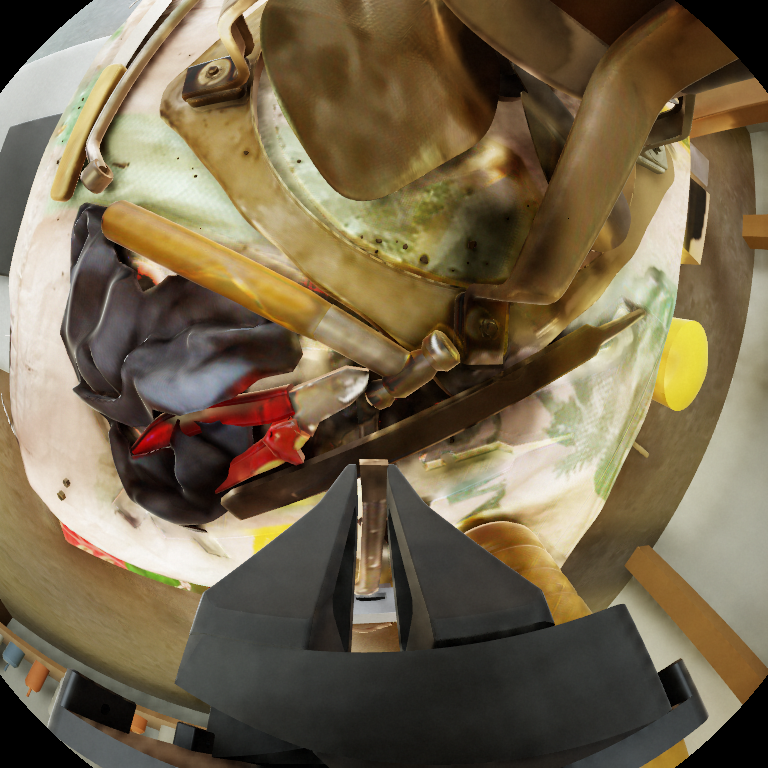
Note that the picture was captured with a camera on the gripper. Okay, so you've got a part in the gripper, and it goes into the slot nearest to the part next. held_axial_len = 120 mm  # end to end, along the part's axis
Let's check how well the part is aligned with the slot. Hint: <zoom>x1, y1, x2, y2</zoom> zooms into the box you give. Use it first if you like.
<zoom>310, 530, 410, 630</zoom>
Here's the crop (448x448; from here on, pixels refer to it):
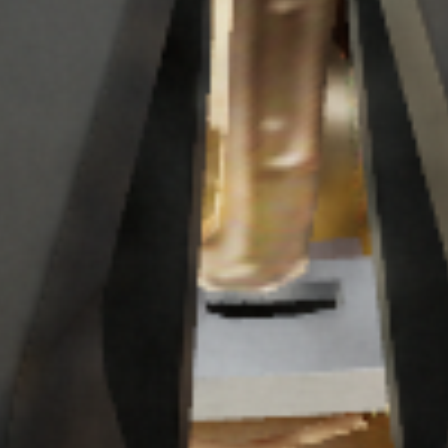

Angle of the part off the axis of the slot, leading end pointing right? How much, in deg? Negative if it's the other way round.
2

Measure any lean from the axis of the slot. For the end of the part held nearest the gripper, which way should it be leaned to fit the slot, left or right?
right

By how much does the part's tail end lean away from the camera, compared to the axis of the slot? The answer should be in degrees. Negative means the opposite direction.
5

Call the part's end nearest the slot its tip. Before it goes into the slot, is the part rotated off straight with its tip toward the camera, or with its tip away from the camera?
It's rotated with its tip toward the camera.
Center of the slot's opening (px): (274, 300)
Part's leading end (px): (240, 285)
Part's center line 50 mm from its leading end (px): (245, 127)
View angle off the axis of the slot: 15°
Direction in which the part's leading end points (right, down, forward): [-0.06, 0.84, 0.54]

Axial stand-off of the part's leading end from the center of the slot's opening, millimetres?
Unclear at this size: about 0 to 10 mm. A closer look would settle it.
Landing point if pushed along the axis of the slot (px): (239, 298)
